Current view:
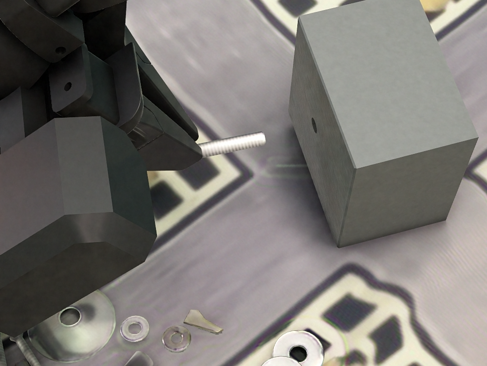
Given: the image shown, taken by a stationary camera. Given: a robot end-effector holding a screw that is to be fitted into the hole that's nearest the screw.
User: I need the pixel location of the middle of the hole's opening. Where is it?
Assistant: (314,125)
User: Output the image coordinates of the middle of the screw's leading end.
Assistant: (264,137)
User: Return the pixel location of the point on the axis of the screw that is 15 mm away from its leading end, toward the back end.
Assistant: (225,145)
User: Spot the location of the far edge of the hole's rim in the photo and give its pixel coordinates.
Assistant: (312,125)
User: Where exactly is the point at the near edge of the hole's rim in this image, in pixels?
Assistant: (315,125)
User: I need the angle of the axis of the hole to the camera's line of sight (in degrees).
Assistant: 78 deg
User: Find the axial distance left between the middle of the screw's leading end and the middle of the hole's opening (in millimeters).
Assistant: 19 mm
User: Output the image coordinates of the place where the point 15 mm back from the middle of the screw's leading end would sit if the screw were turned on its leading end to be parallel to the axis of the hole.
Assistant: (225,147)
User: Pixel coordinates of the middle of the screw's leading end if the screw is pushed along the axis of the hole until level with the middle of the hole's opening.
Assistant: (312,125)
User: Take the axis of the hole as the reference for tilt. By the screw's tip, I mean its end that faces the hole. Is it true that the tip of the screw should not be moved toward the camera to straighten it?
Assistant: Yes
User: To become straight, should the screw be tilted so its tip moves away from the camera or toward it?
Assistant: It should be tilted so its tip moves away from the camera.
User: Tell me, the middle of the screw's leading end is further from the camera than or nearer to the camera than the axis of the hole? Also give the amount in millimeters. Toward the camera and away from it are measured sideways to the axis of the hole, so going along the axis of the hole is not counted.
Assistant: Further, 4 mm
